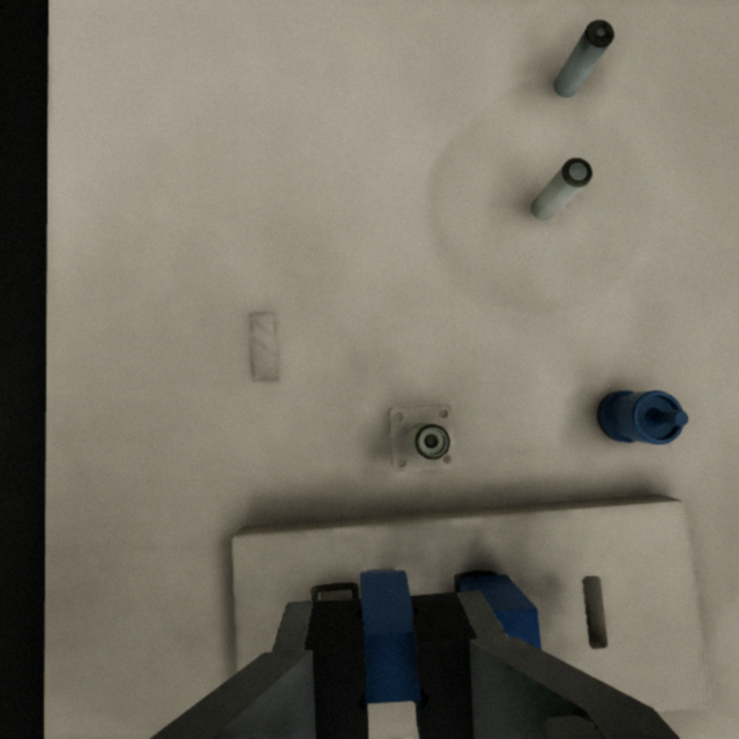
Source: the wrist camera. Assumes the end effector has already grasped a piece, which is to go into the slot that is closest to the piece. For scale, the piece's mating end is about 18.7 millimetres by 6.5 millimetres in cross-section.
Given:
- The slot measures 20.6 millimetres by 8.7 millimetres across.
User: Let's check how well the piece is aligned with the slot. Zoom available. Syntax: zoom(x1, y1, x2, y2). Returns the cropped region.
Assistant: zoom(210, 379, 570, 739)
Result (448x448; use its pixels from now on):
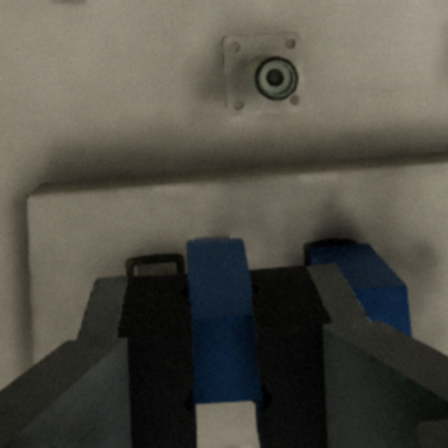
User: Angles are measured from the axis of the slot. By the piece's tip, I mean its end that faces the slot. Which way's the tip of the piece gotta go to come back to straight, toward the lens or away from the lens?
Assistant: Toward
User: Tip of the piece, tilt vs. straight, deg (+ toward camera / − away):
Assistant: -9°
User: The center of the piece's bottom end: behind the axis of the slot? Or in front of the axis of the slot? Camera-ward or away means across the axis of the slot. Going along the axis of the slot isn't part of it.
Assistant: In front
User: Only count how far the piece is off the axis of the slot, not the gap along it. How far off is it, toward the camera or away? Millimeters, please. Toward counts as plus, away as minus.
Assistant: +8.7 mm
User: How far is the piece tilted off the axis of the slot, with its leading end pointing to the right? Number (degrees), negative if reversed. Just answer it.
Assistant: 1
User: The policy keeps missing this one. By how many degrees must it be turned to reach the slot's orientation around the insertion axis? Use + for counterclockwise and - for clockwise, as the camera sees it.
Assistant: 2°
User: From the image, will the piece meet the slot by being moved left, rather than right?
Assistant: Yes
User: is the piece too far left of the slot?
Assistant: no
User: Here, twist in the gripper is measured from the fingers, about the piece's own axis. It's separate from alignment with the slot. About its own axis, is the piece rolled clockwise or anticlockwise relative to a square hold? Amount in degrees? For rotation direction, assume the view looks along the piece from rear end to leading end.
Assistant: 0 degrees
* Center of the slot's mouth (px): (157, 317)
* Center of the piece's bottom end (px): (214, 293)
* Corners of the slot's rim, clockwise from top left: (132, 265), (176, 261), (183, 371), (138, 375)
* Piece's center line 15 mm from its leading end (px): (220, 324)
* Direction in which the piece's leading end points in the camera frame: [-0.02, 0.25, 0.97]
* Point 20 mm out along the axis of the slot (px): (152, 385)
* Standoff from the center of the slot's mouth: 9.8 mm
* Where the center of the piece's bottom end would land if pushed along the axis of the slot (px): (211, 268)
